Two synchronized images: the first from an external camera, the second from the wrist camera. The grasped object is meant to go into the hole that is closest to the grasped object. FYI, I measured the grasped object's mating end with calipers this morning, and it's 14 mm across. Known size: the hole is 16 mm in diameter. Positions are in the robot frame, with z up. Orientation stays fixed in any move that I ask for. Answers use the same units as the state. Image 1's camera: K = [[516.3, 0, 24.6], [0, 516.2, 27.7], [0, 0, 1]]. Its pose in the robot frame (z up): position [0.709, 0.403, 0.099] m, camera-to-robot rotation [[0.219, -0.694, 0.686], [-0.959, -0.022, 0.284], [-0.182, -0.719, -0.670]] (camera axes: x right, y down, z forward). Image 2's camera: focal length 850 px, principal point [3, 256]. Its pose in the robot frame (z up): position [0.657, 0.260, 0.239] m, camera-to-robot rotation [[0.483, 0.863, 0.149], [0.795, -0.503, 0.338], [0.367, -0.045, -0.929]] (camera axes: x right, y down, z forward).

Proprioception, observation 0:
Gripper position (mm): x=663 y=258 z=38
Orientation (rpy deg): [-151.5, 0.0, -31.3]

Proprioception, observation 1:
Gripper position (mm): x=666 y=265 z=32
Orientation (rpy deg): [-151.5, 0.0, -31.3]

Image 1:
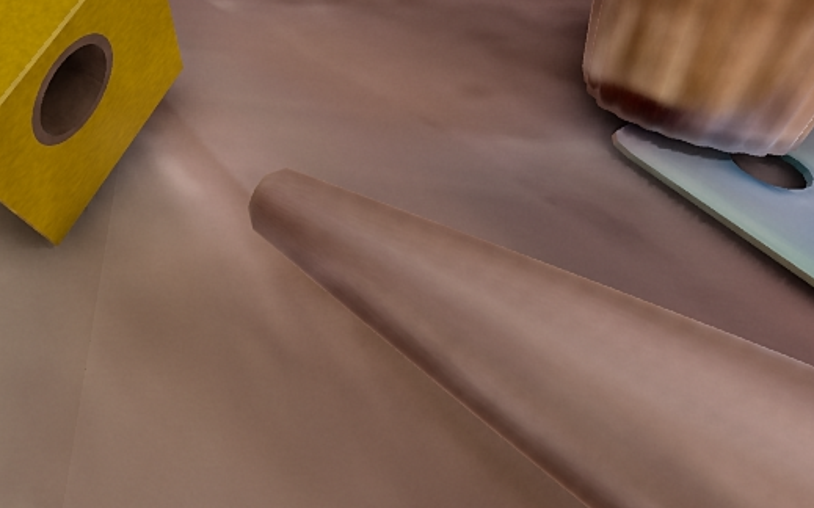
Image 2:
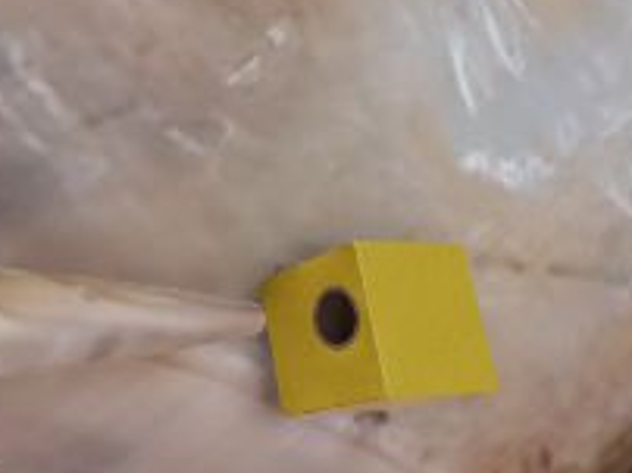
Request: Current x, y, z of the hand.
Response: x=666 y=265 z=32
